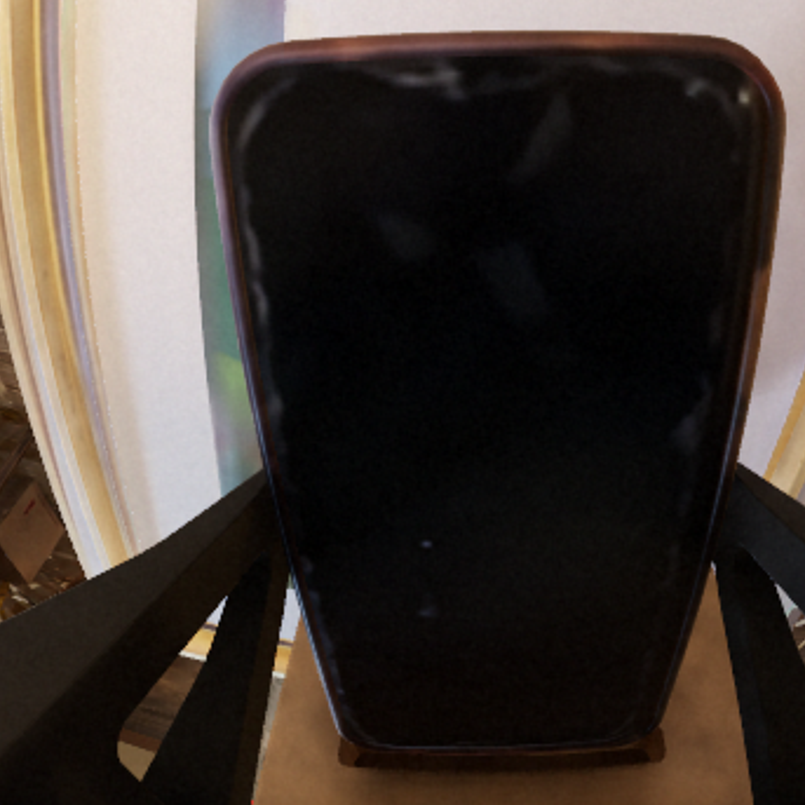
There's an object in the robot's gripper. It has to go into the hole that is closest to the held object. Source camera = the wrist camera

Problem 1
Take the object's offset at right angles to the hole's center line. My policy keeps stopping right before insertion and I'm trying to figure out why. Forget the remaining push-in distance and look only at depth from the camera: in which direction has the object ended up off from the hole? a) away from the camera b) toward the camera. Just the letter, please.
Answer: a
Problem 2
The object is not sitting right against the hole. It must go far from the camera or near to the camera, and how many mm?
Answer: Near to the camera, by 1.8 mm.
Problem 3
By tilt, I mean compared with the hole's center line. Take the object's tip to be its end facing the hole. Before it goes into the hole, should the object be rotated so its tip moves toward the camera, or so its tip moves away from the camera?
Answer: It should be rotated so its tip moves away from the camera.
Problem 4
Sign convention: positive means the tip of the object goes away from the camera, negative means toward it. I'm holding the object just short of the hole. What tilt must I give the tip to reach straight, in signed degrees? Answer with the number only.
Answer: 4
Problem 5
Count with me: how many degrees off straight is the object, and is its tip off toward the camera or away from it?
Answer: 4 degrees, toward the camera.
